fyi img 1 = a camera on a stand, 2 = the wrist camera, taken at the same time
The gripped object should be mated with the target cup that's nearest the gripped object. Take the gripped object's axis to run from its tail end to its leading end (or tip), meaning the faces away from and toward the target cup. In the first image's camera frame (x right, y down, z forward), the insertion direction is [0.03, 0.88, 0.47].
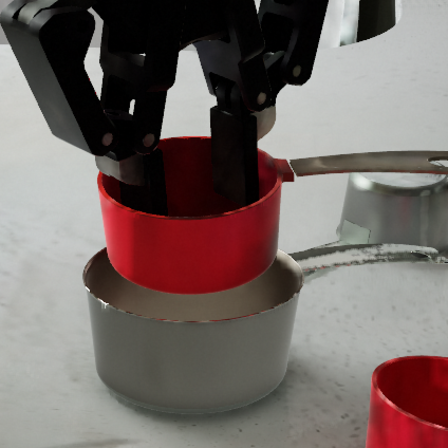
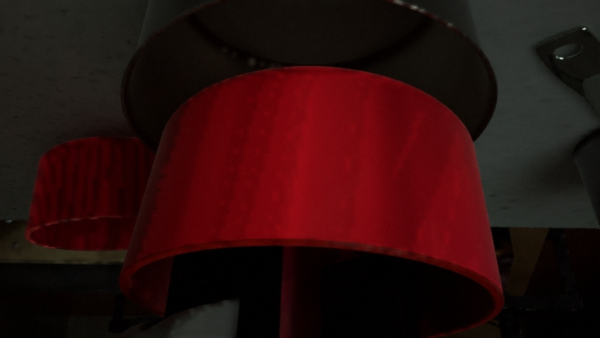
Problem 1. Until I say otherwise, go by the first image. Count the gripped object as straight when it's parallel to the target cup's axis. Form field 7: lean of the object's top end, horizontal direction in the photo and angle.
Left, 2°
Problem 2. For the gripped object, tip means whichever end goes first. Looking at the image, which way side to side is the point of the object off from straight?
Right
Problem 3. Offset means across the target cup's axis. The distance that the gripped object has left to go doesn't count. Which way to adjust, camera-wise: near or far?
Near.
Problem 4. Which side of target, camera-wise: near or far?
Far.
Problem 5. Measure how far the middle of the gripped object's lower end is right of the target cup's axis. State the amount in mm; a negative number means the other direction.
-0.3
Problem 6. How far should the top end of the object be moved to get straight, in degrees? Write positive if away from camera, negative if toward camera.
+3°
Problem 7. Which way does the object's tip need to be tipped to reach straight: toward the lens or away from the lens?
Toward the lens, by 3°.
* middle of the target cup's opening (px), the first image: (192, 274)
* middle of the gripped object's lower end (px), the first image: (192, 256)
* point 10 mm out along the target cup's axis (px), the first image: (193, 251)
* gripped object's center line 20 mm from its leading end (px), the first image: (191, 211)
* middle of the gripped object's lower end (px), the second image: (316, 151)
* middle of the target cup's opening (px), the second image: (311, 123)
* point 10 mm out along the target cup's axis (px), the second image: (312, 161)
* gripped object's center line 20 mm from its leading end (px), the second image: (312, 232)
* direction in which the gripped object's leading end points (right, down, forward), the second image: [0.06, -0.88, 0.47]
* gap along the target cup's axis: 7.6 mm
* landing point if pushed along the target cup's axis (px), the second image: (316, 122)
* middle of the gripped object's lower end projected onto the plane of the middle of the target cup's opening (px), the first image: (192, 273)
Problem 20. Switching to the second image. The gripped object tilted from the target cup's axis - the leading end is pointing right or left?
right
